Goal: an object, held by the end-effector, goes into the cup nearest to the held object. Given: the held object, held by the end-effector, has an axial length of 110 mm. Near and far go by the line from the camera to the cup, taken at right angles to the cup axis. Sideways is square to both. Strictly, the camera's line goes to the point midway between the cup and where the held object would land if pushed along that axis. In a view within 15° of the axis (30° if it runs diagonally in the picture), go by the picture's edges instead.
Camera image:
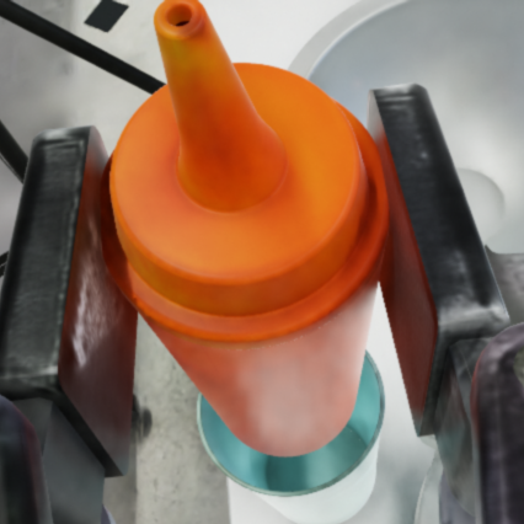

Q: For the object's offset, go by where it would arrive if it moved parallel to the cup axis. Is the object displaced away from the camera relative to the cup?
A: Yes
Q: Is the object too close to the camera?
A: No.
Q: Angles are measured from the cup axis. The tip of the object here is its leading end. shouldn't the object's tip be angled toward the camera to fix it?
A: yes
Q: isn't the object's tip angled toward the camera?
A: no
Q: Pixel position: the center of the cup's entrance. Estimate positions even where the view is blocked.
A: (288, 401)
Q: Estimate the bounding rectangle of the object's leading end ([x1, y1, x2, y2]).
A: [217, 321, 357, 457]
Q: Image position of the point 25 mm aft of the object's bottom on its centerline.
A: (278, 356)
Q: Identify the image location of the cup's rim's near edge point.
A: (324, 483)
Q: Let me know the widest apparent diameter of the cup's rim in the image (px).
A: 182
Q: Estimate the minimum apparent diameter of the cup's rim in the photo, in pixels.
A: 167
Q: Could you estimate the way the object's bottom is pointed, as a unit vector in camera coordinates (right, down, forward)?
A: [0.05, 0.25, 0.97]
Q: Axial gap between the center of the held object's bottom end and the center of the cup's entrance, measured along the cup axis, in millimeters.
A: 4.3 mm
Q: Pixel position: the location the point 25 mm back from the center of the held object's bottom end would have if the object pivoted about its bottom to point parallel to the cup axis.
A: (267, 343)
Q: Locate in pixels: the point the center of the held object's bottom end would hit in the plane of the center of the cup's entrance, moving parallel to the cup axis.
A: (289, 394)
